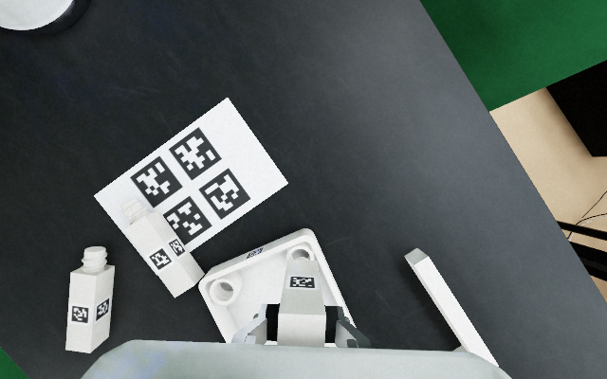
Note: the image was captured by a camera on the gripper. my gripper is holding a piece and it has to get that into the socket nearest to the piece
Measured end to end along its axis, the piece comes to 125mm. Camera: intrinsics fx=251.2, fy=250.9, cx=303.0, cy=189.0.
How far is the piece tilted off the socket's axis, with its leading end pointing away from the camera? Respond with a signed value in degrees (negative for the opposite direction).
+3
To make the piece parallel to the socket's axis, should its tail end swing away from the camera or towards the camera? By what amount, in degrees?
3 deg away
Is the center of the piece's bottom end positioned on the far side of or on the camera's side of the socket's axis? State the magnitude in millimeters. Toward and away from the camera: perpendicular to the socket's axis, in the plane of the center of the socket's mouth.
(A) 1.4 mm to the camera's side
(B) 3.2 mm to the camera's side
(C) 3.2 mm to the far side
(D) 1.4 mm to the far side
C
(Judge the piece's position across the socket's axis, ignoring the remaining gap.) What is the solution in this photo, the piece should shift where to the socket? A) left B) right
A
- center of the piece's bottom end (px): (301, 265)
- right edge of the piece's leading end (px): (310, 265)
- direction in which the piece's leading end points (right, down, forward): [0.00, -0.06, 1.00]
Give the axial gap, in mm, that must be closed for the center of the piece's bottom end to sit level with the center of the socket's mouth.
Hard to tell at this size: about 0 to 26 mm. A closer look would settle it.
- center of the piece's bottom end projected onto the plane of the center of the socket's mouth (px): (301, 261)
